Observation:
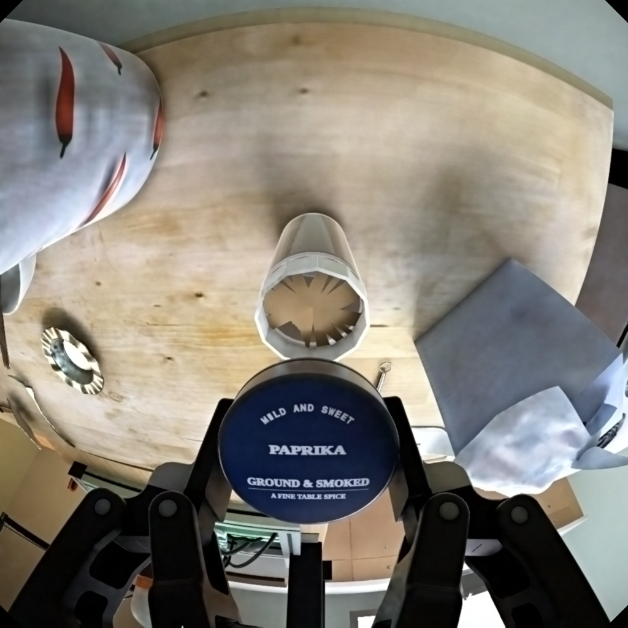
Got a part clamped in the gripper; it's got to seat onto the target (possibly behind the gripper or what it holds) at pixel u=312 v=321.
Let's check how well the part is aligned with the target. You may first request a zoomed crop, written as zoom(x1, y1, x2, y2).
zoom(140, 240, 470, 570)
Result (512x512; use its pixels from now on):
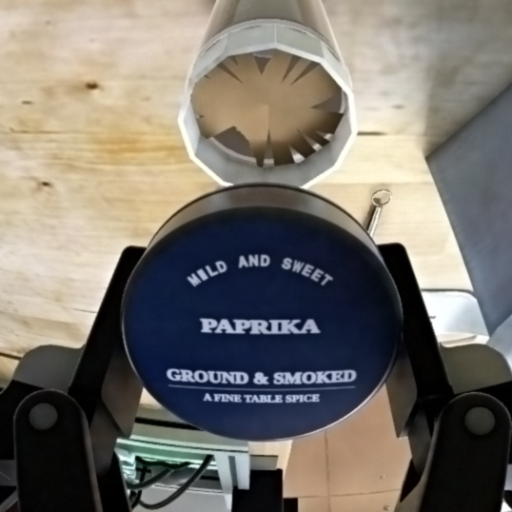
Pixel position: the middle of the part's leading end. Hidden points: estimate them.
(262, 303)
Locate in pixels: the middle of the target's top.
(267, 127)
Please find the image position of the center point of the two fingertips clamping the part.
(263, 267)
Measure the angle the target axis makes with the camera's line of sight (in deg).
33°
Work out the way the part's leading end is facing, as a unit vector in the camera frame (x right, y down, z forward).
[0.01, -0.08, 1.00]
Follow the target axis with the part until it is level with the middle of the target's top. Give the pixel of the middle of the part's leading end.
(265, 177)
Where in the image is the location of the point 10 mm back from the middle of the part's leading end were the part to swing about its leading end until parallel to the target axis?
(261, 344)
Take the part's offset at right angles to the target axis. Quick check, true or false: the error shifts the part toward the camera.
False
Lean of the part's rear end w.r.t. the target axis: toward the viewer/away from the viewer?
Toward
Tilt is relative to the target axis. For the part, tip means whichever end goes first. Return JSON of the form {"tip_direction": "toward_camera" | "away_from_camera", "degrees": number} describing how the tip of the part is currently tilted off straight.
{"tip_direction": "away_from_camera", "degrees": 27}
